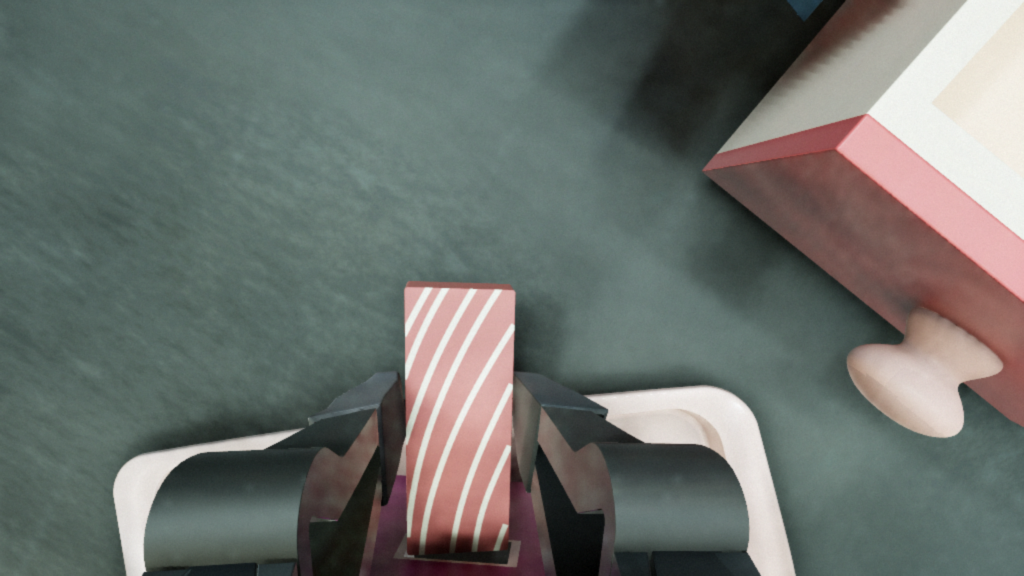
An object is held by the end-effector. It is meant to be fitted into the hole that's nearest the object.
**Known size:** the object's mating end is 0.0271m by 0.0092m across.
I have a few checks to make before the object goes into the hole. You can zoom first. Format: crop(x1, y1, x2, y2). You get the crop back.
crop(200, 166, 610, 576)
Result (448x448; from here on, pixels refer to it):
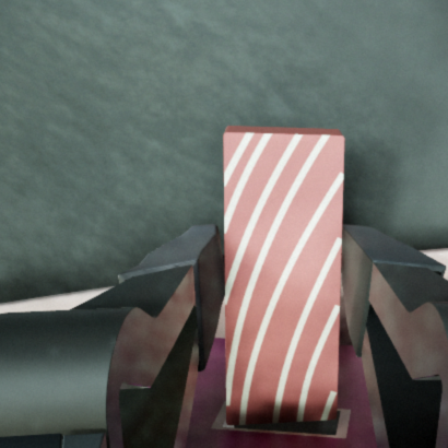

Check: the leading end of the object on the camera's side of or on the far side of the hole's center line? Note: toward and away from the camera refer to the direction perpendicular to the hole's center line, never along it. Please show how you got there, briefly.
Leading end at (281, 412), hole at (282, 418)
Gap along the axis ≈ 0.1 mm
Pushed straight in, it lands at (281, 412)
Its miss has a component of 6.0 px away from the camera
Scale that way ≈ 2.37 px/mm
Offset = 6.0 / 2.37 = 2.5 mm
=> far side

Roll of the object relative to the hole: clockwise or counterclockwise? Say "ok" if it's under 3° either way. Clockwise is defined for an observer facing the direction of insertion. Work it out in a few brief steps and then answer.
Across its leading end, its midline runs from (227, 414) to (334, 410)
Matched to the hole, that would run from (229, 407) to (334, 417)
So it's rolled about 13° counterclockwise
=> counterclockwise

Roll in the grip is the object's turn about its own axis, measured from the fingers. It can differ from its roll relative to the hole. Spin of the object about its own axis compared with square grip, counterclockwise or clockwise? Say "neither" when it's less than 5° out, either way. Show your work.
Across its leading end, its midline runs from (227, 414) to (334, 410)
Square in the fingers, that would run from (227, 414) to (335, 410)
So it's rolled about 1° counterclockwise
=> neither

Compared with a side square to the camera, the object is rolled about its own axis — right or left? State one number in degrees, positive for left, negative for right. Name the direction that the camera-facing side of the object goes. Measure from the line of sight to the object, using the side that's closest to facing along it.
-2

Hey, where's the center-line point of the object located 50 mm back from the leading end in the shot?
(283, 222)

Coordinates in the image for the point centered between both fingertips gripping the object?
(283, 250)

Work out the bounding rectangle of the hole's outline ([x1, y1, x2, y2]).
[222, 403, 340, 435]

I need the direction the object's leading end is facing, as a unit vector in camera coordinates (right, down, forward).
[-0.03, 0.98, 0.18]

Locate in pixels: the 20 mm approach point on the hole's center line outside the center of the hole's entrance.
(281, 343)
